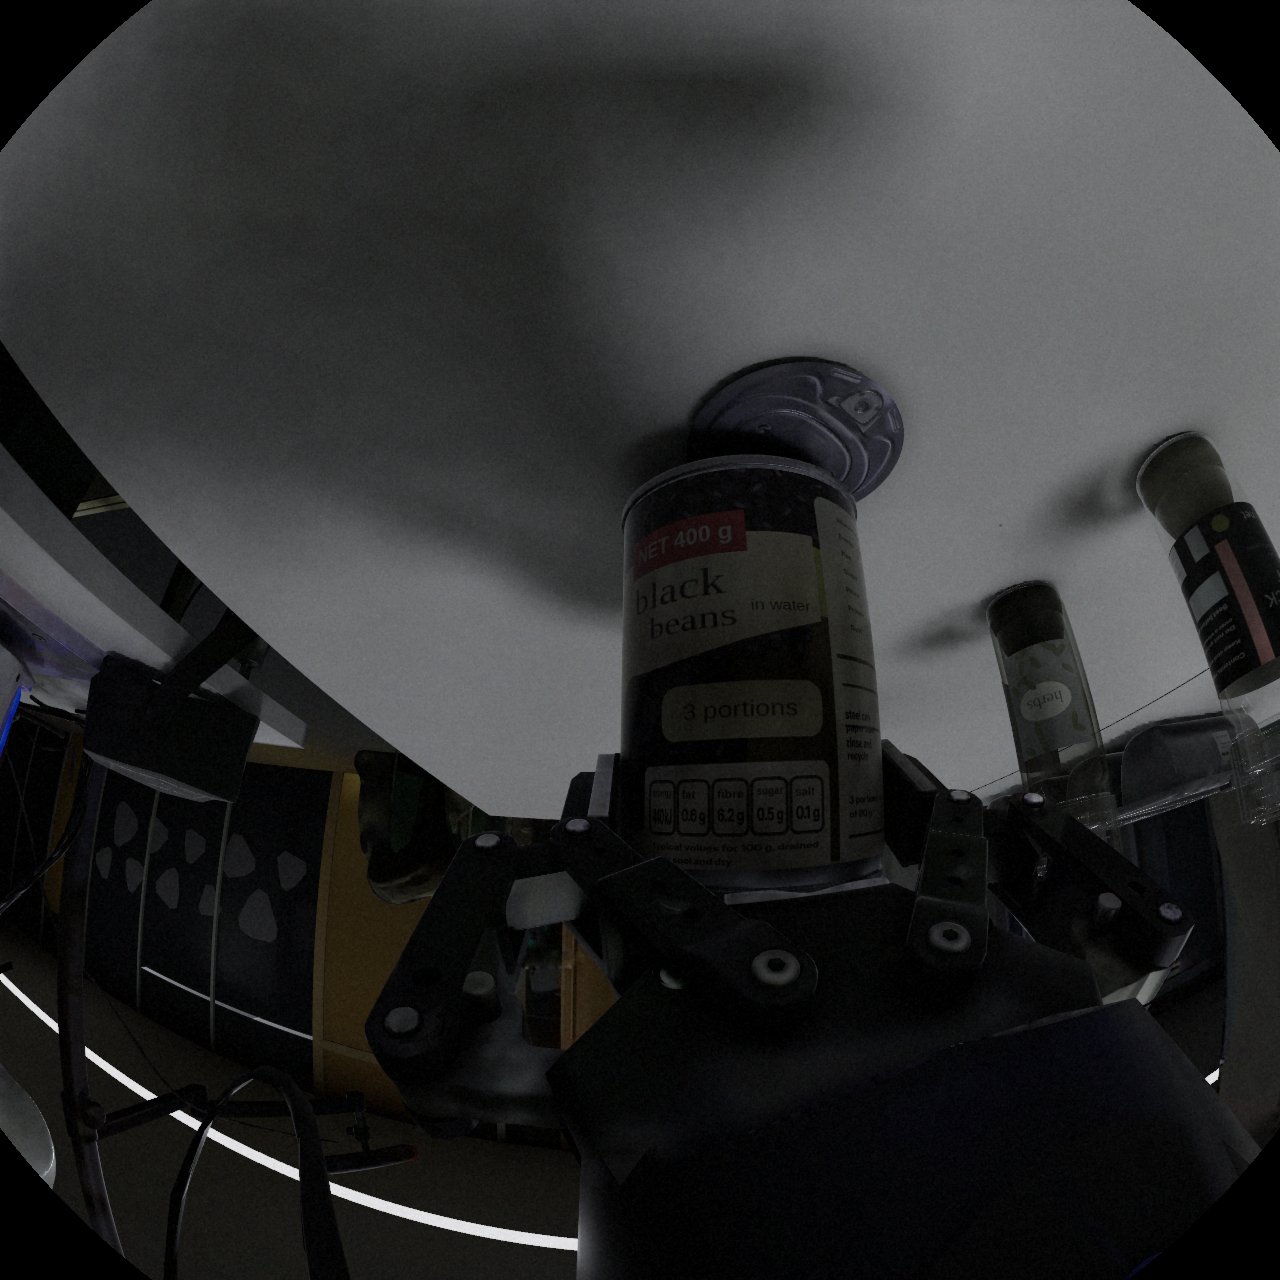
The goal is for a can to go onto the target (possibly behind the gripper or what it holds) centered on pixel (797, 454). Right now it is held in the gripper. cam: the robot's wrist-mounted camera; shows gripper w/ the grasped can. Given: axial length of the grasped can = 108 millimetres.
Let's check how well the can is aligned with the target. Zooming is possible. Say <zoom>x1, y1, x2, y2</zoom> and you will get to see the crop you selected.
<zoom>390, 110, 1140, 860</zoom>
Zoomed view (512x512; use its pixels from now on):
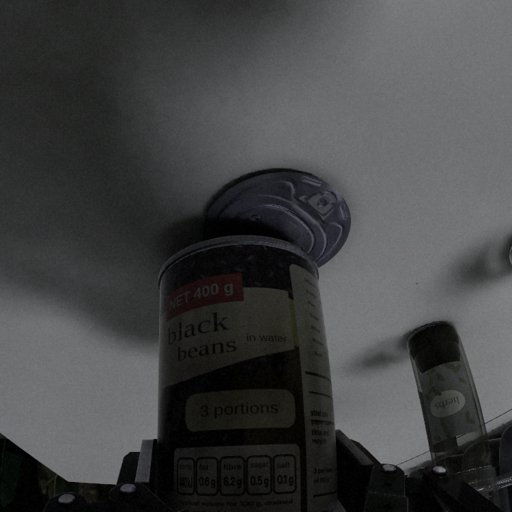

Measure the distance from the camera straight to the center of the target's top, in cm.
17.2 cm

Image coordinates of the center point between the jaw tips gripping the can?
x=239, y=450

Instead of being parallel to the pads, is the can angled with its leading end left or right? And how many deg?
Right, 2°

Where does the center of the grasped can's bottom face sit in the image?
x=238, y=280

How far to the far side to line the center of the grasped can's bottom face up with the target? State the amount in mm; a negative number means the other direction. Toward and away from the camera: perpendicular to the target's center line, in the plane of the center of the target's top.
-17

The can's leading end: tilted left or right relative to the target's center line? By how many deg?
Right, 3°

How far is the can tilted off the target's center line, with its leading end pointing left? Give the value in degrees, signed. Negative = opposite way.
-3

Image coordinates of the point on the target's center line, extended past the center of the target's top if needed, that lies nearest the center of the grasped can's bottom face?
x=282, y=250

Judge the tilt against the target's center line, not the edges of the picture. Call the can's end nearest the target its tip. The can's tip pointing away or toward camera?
toward

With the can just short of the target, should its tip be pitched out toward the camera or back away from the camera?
Back away from the camera

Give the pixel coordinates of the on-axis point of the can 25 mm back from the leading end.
x=241, y=330

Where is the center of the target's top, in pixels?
x=278, y=235

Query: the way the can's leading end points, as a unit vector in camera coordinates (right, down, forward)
[0.01, -0.96, 0.29]

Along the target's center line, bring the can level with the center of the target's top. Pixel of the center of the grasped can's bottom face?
x=236, y=265

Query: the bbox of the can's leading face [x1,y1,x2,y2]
[158, 234, 318, 313]
